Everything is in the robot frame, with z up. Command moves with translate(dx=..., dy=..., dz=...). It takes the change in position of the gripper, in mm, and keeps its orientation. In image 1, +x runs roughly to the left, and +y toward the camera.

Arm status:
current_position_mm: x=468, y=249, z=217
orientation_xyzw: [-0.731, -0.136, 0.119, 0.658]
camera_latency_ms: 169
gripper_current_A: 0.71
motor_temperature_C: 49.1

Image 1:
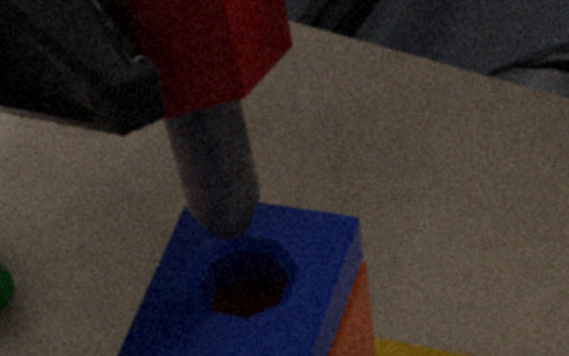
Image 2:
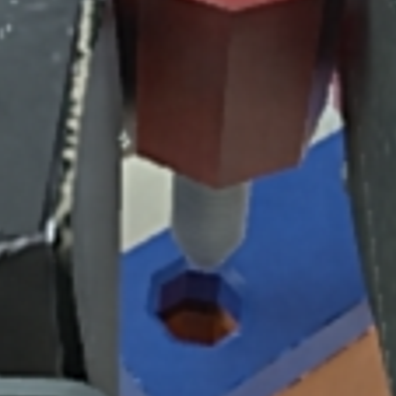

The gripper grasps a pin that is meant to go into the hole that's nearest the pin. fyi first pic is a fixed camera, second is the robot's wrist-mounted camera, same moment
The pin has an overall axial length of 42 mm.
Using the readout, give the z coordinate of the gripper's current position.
217 mm
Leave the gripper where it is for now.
translate(dx=0, dy=0, dz=0)
